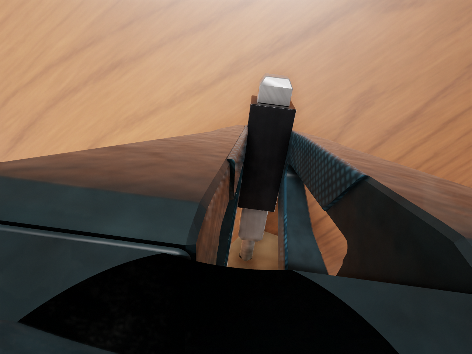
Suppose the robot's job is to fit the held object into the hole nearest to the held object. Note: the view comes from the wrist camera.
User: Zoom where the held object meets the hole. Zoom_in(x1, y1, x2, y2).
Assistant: zoom_in(190, 190, 300, 300)
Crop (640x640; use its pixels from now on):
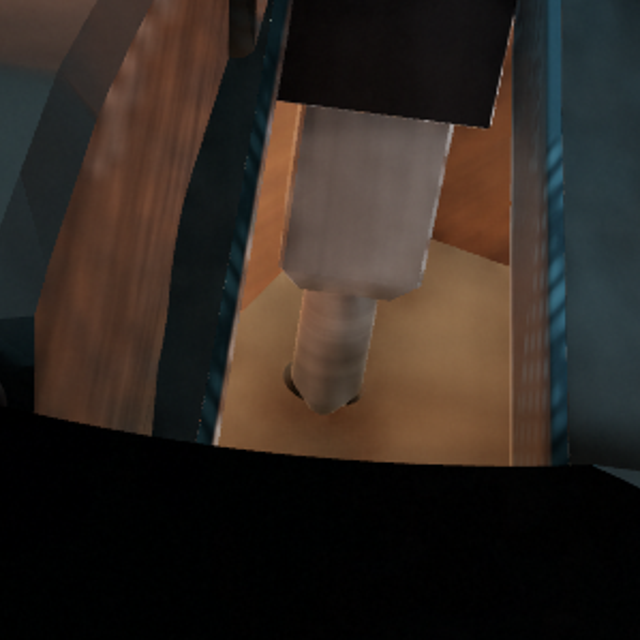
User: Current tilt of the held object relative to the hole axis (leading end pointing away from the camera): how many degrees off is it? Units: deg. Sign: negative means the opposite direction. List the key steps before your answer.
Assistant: If it were straight, the held object would be seen about 55° from end-on
It's seen about 45° from end-on
Its back end leans 55 - 45 = 10° nearer to the camera, so its leading end points further from the camera
Answer: 10
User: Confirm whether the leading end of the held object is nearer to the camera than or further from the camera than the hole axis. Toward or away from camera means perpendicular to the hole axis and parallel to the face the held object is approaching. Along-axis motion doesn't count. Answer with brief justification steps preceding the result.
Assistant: Leading end at (322, 405), hole at (324, 380)
Gap along the axis ≈ 2.1 mm
Pushed straight in, it lands at (317, 428)
Its miss has a component of 48.0 px nearer to the camera
Scale that way ≈ 7.52 px/mm
Offset = 48.0 / 7.52 = 6.4 mm
Answer: Nearer
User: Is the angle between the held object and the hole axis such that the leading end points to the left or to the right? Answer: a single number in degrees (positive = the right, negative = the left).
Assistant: 1
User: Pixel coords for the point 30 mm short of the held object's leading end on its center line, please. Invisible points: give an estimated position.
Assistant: (377, 82)
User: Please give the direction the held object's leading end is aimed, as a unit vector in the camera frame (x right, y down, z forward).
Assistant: [-0.11, 0.88, 0.47]
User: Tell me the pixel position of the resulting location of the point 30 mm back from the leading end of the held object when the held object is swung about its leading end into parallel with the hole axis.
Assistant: (387, 50)
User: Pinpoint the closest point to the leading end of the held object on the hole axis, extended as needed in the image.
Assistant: (328, 358)
